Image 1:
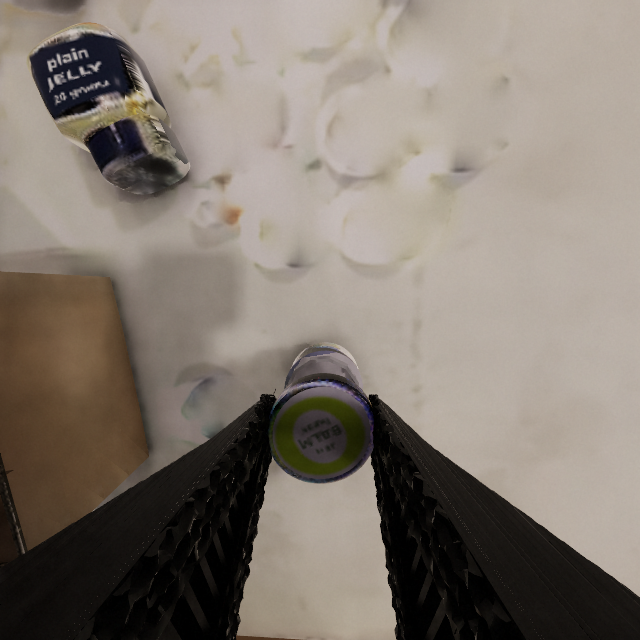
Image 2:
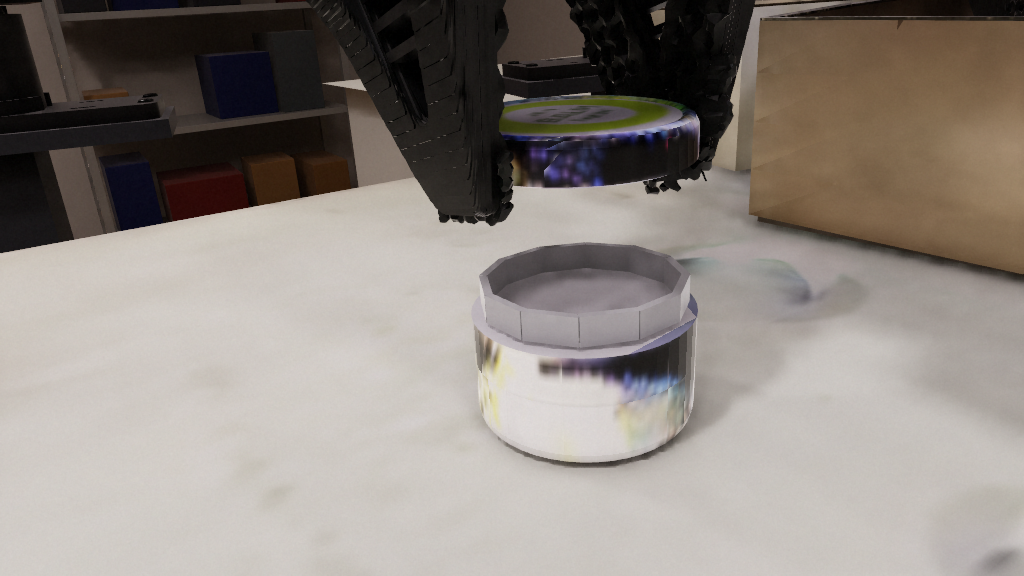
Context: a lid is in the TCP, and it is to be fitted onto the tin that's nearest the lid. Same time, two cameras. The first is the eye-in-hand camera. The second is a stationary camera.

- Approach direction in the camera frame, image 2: [0.06, 0.93, 0.37]
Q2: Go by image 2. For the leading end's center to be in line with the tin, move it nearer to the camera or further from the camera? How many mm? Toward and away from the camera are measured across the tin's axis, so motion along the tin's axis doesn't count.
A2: Nearer, 2 mm
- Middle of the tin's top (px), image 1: (322, 394)
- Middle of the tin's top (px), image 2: (582, 274)
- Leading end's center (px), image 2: (571, 156)
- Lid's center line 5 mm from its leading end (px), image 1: (320, 431)
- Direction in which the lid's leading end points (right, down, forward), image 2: [0.05, 0.92, 0.38]
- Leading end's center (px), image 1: (321, 423)
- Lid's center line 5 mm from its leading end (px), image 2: (571, 125)
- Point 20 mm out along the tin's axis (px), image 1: (321, 418)
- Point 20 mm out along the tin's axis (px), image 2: (580, 156)
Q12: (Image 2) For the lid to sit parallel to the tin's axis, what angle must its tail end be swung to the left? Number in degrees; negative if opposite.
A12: 1
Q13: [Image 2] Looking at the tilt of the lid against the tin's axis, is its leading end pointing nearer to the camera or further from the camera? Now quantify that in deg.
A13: Further, 1 degree
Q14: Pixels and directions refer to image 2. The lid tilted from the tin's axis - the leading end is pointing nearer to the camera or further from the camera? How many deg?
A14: Further, 1 degree
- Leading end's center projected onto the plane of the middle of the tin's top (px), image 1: (322, 399)
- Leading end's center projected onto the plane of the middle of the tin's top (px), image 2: (574, 270)
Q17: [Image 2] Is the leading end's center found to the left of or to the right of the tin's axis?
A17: Left
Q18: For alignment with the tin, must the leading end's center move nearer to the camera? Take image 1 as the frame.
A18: Yes
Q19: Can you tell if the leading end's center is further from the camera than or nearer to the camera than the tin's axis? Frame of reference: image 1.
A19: Further
